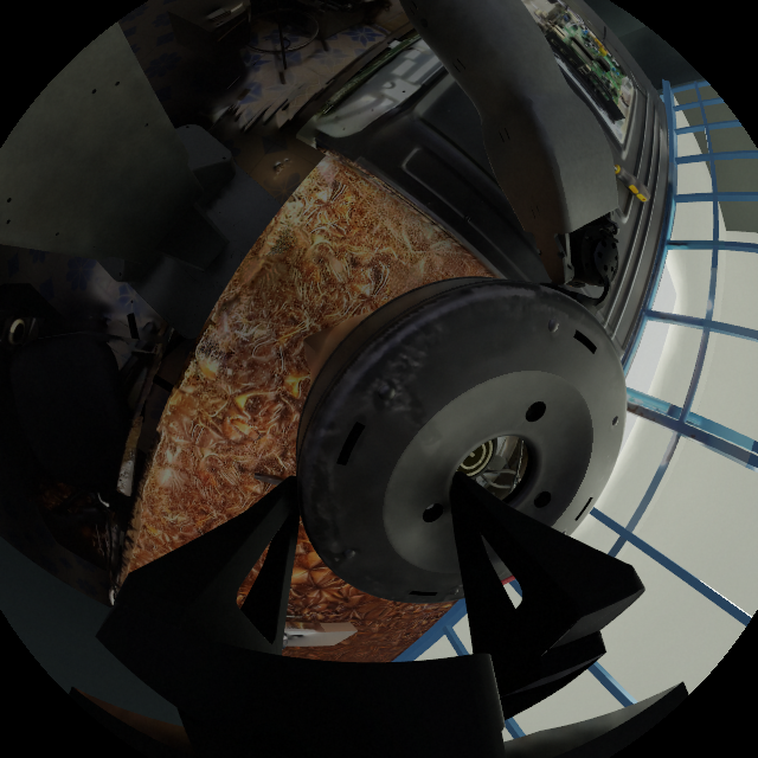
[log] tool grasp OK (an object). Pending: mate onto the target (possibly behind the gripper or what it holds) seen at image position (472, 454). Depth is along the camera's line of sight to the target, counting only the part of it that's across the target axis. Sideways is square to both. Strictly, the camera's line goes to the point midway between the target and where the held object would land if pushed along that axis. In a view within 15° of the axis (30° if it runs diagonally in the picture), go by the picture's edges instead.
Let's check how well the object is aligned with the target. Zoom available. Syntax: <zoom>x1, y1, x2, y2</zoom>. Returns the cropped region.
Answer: <zoom>200, 250, 640, 690</zoom>
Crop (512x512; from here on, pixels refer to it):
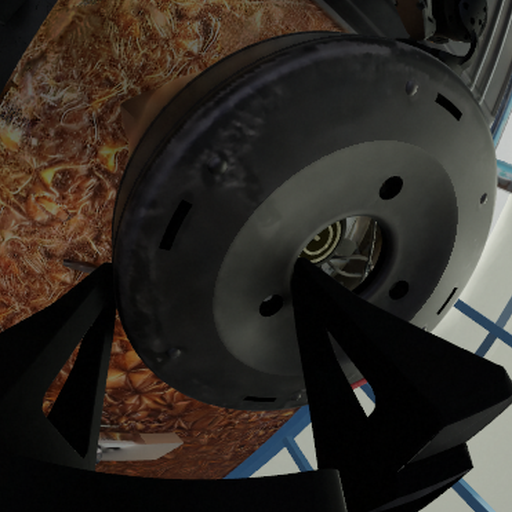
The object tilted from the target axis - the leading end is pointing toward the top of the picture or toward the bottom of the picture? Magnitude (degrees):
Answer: 7° up
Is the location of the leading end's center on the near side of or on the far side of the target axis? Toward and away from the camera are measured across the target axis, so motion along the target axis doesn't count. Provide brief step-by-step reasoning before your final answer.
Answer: Leading end at (316,237), target at (317,238)
Gap along the axis ≈ 13.4 mm
Pushed straight on, it lands at (299,223)
Its miss has a component of 23.3 px to the near side
Scale that way ≈ 1.64 px/mm
Offset = 23.3 / 1.64 = 14.2 mm
Final answer: near side
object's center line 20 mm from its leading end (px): (340,264)
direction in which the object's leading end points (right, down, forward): [-0.17, -0.28, 0.95]
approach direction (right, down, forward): [-0.30, -0.24, 0.92]
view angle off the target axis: 45°
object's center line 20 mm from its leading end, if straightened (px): (347,261)
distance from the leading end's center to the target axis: 14.2 mm
